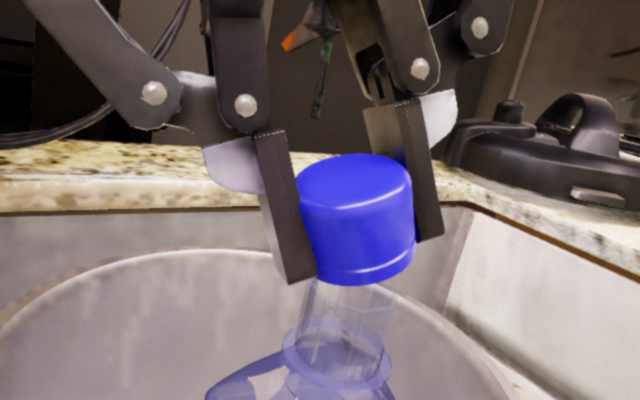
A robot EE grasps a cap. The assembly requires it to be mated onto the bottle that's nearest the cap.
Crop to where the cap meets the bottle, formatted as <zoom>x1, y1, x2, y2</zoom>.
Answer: <zoom>230, 120, 430, 320</zoom>
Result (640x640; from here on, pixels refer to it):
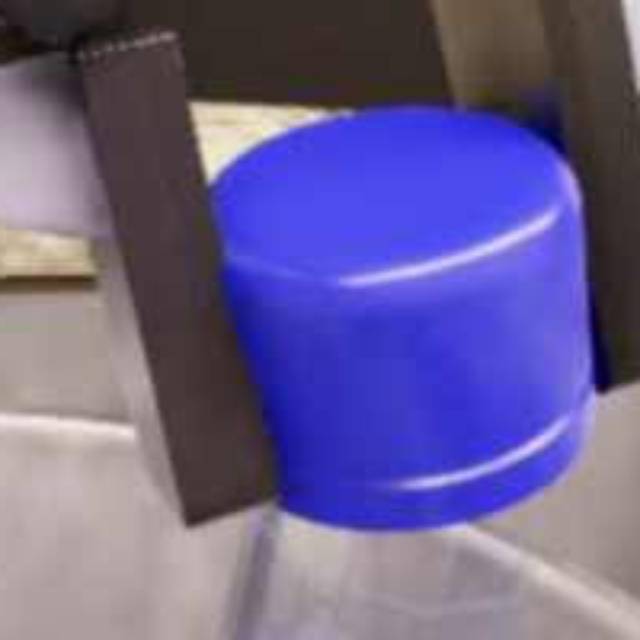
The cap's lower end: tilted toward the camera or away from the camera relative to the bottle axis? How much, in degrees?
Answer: Away, 16°
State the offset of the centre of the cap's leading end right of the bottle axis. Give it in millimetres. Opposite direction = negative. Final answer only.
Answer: -1.6
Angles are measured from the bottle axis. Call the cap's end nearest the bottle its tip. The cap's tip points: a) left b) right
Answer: b
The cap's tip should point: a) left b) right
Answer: a
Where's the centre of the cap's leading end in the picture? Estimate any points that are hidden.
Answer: (405, 411)
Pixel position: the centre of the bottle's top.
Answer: (394, 534)
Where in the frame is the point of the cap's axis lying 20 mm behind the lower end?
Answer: (382, 204)
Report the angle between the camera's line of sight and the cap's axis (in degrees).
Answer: 55°
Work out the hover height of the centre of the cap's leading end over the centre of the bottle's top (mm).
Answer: 10.8 mm
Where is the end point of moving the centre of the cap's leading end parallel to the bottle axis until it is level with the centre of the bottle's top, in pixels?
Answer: (378, 523)
